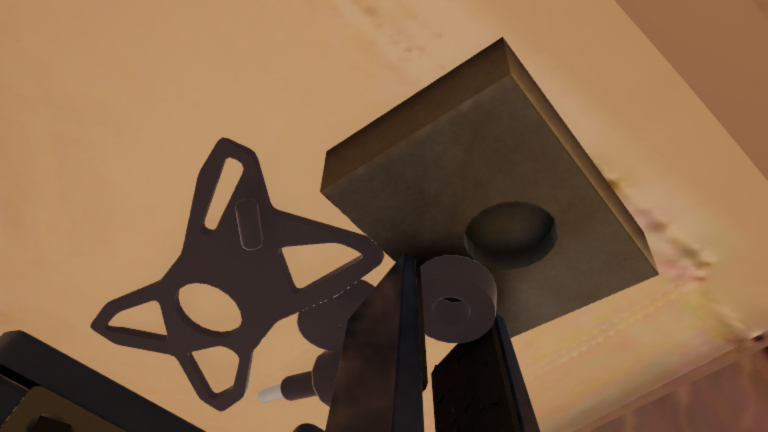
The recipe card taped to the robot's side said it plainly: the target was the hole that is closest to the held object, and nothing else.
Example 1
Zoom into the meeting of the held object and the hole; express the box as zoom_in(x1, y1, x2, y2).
zoom_in(240, 50, 600, 410)
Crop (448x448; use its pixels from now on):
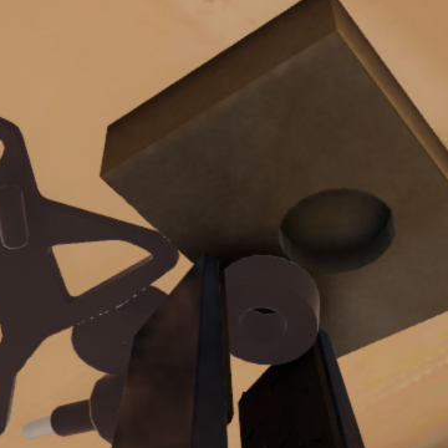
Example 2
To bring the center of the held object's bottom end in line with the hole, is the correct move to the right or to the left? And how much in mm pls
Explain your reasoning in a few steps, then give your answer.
Leading end at (266,295), hole at (336,232)
Gap along the axis ≈ 3.4 mm
Pushed straight in, it lands at (265,284)
Its miss has a component of 75.8 px to the left
Scale that way ≈ 4.7 px/mm
Offset = 75.8 / 4.7 = 16.1 mm
Answer: right, 16.1 mm
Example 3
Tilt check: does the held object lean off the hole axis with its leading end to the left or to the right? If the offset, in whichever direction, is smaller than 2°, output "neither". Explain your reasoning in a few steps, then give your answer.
Leading end at (266,295)
10 mm back along its center line: (262,326)
If it were straight, that would be at (268,331)
The difference has a component of 5.1 px to the left
At about 4.79 px/mm, that's 5.1 / 4.79 = 1.1 mm
Its back end leans asin(1.1 / 10) = 6° that way, so its leading end points to the right
Answer: right
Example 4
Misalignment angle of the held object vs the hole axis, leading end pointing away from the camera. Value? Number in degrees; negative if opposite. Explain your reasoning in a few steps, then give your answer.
If it were straight, the held object would be seen about 48° from end-on
It's seen about 41° from end-on
Its back end leans 48 - 41 = 7° nearer to the camera, so its leading end points further from the camera
Answer: +7
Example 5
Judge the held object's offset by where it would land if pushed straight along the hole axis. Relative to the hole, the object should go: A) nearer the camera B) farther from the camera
A
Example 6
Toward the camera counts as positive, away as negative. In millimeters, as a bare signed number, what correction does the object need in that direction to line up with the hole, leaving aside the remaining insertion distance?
13.6
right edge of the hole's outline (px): (396,226)
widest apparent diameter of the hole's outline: 118 px
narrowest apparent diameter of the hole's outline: 84 px
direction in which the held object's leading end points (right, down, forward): [0.16, -0.57, 0.81]
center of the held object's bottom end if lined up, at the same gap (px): (338,244)
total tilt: 10°
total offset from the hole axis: 21.1 mm
